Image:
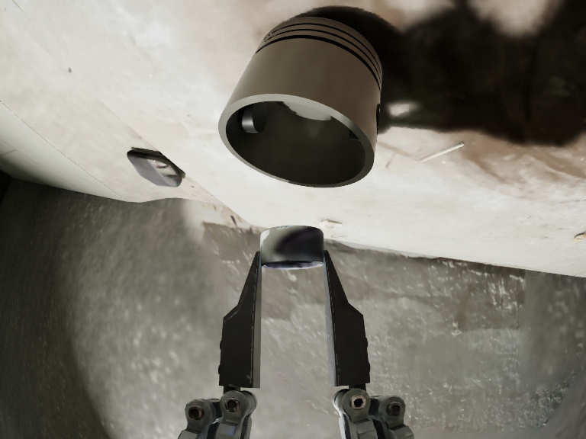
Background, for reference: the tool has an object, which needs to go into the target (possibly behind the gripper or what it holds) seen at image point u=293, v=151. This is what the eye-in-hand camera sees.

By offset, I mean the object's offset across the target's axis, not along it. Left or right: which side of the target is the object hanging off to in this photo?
right
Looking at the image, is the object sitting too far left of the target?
No
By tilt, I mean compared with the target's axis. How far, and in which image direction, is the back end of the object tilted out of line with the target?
15° to the right
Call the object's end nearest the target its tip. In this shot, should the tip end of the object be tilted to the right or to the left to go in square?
It should be tilted to the right.
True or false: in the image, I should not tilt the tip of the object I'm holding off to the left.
True
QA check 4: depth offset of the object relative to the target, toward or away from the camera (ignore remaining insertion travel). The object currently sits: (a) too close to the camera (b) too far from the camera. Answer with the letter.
b
